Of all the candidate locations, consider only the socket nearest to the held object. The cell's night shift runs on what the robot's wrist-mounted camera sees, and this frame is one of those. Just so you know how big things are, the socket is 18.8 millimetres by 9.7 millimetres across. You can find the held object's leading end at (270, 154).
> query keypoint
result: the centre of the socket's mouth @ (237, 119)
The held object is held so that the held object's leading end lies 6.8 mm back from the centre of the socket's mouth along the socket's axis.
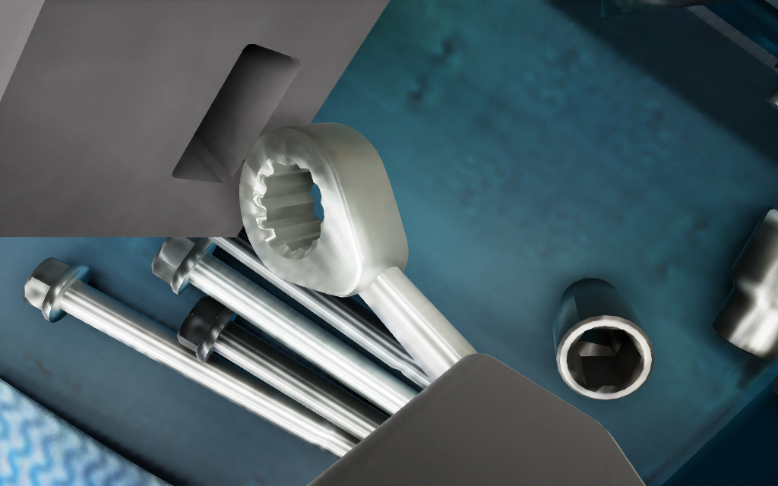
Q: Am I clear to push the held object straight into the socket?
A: Not yet. Roll the held object 13.5 degrees clockwise, as seen from its tail end. Then slide it straight in.
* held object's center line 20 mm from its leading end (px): (379, 274)
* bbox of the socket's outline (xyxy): [169, 41, 304, 183]
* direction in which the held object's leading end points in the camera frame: [-0.63, -0.67, 0.39]
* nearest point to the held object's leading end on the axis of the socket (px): (270, 154)
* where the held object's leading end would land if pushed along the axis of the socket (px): (238, 118)
